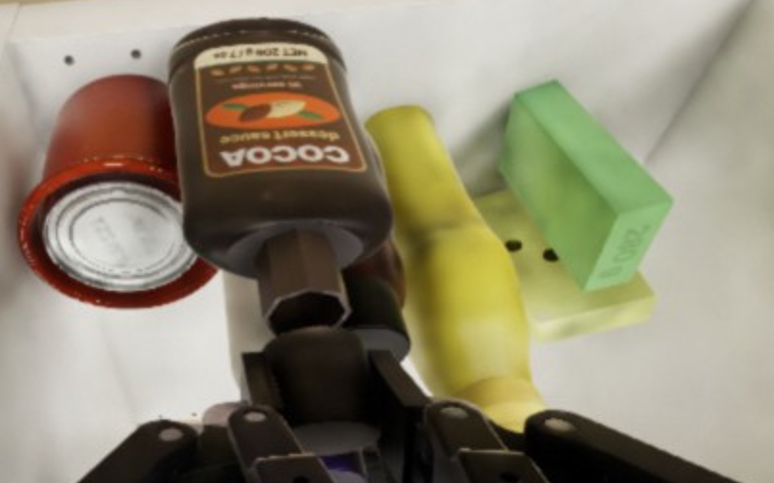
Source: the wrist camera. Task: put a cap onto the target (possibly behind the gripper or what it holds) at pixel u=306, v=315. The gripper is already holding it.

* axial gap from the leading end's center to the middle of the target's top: 6.1 mm
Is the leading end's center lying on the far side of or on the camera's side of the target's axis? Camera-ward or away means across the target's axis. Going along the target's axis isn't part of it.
far side
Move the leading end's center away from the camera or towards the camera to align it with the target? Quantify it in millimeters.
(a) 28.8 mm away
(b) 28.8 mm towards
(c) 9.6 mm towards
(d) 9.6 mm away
c
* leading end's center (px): [311, 351]
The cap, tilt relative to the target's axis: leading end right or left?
right
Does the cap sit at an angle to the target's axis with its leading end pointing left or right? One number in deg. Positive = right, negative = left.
3
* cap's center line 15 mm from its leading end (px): [319, 399]
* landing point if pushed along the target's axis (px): [308, 334]
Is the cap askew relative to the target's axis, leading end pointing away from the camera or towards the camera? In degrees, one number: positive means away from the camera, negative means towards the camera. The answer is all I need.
-5
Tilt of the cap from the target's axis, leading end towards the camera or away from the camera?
towards
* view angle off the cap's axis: 64°
